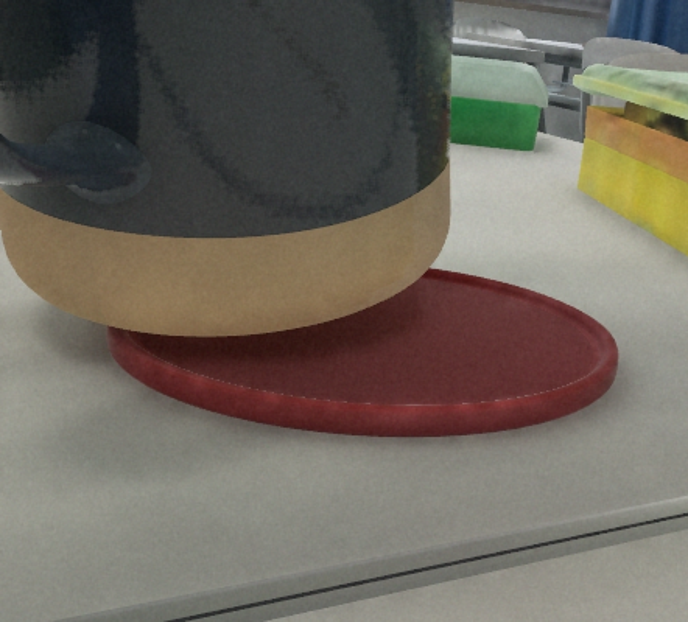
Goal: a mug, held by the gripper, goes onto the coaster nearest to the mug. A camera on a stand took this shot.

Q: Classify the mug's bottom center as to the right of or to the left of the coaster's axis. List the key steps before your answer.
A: Bottom at (237, 245), coaster at (370, 318)
Gap along the axis ≈ 9.3 mm
Pushed straight on, it lands at (235, 294)
Its miss has a component of 136.1 px left
Scale that way ≈ 5.53 px/mm
Offset = 136.1 / 5.53 = 24.6 mm
So: left
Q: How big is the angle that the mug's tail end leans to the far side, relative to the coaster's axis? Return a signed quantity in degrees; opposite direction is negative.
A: -11
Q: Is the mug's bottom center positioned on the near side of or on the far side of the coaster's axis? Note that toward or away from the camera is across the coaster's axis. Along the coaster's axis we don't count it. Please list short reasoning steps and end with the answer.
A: Bottom at (237, 245), coaster at (370, 318)
Gap along the axis ≈ 9.3 mm
Pushed straight on, it lands at (235, 294)
Its miss has a component of 16.7 px to the far side
Scale that way ≈ 1.49 px/mm
Offset = 16.7 / 1.49 = 11.2 mm
So: far side
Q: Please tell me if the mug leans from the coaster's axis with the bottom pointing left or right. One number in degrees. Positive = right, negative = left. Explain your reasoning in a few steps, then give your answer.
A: Bottom at (237, 245)
30 mm back along its center line: (225, 86)
If it were straight, that would be at (244, 80)
The difference has a component of 16.3 px left
At about 5.9 px/mm, that's 16.3 / 5.9 = 2.8 mm
Its tail end leans asin(2.8 / 30) = 5° that way, so its bottom points right
So: 5
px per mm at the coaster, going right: 5.6
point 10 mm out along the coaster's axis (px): (374, 264)
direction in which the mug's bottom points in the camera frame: [-0.04, 0.89, 0.46]
